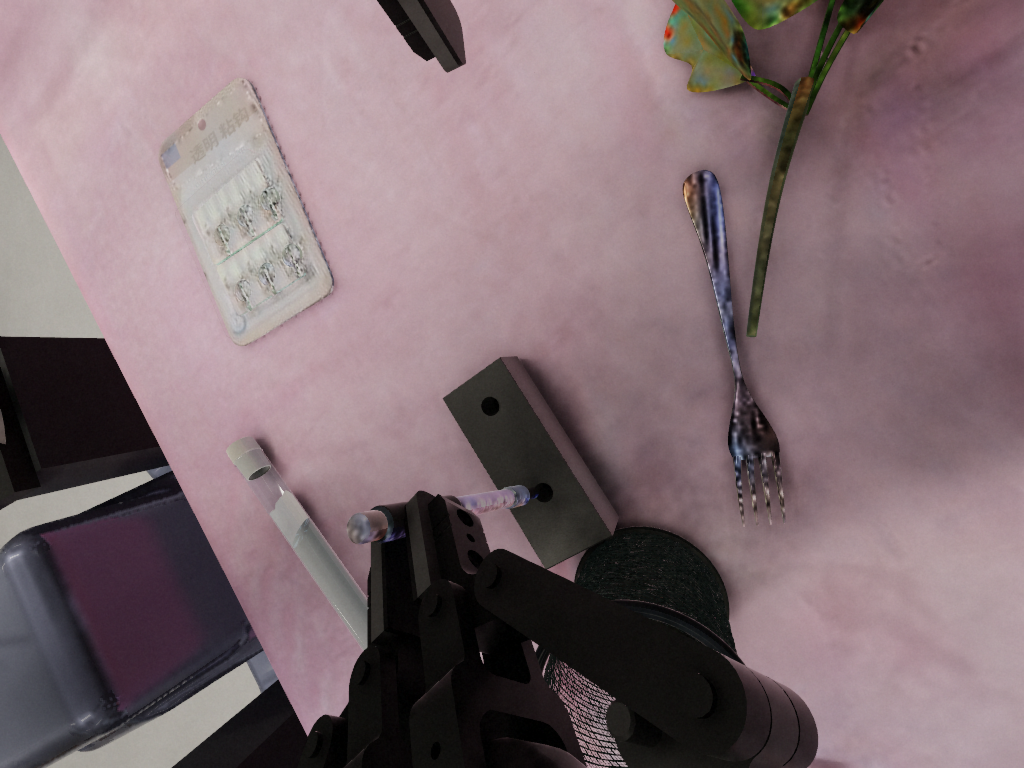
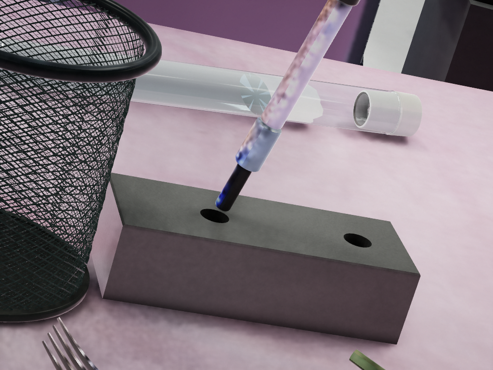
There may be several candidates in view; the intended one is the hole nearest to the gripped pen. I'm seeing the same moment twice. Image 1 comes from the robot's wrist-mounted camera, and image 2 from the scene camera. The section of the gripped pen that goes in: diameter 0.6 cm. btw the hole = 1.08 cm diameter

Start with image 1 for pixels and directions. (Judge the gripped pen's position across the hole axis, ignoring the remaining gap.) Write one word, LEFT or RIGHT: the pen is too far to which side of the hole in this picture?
LEFT
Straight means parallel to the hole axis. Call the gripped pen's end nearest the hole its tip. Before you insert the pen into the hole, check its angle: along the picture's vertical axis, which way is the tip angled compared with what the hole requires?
Down
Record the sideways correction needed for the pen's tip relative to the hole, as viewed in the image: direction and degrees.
Left, 4°
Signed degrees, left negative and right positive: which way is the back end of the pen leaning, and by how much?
-4°
